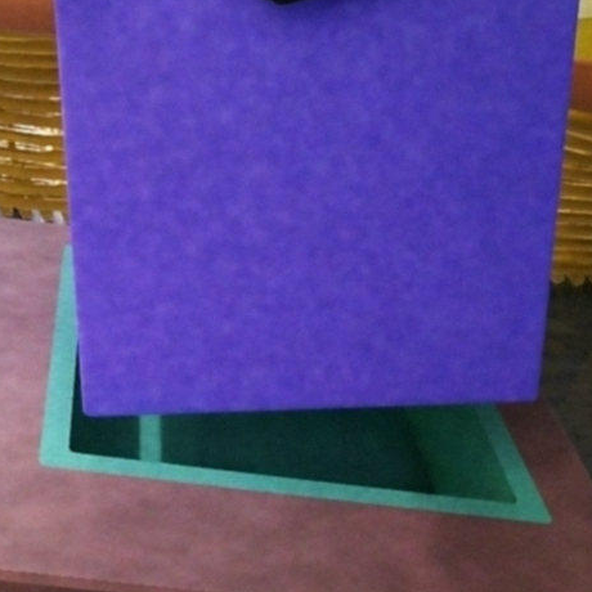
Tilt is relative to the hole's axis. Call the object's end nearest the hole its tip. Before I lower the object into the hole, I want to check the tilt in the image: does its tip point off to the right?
Yes

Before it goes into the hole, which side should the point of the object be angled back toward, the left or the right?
It should be angled back toward the left.

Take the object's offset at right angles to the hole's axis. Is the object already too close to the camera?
No

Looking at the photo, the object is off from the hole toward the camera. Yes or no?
No
